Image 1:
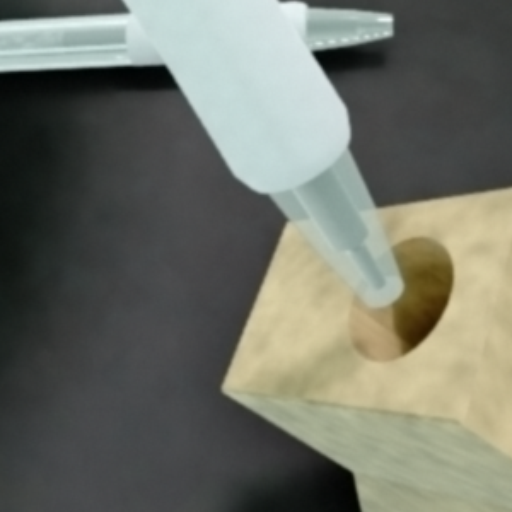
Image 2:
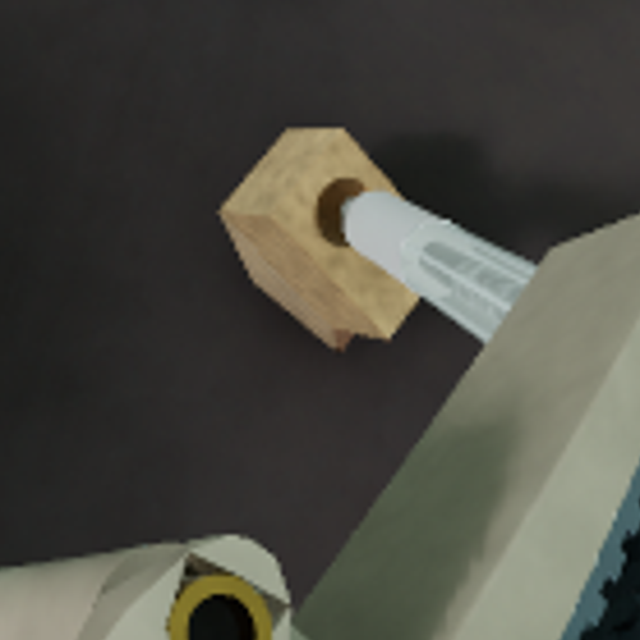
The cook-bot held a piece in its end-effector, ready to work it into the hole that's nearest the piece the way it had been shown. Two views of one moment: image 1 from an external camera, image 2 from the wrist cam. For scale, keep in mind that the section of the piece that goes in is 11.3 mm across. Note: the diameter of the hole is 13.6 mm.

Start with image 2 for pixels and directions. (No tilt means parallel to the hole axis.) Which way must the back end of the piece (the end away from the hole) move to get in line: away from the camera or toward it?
Away from the camera
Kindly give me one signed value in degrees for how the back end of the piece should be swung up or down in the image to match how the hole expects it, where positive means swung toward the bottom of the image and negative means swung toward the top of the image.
-6.7°
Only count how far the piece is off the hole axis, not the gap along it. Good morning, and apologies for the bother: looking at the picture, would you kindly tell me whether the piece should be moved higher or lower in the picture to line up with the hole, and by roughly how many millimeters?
Lower, by 1 mm
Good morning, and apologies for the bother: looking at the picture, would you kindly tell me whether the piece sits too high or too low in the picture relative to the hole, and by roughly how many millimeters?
Too high, by 1 mm
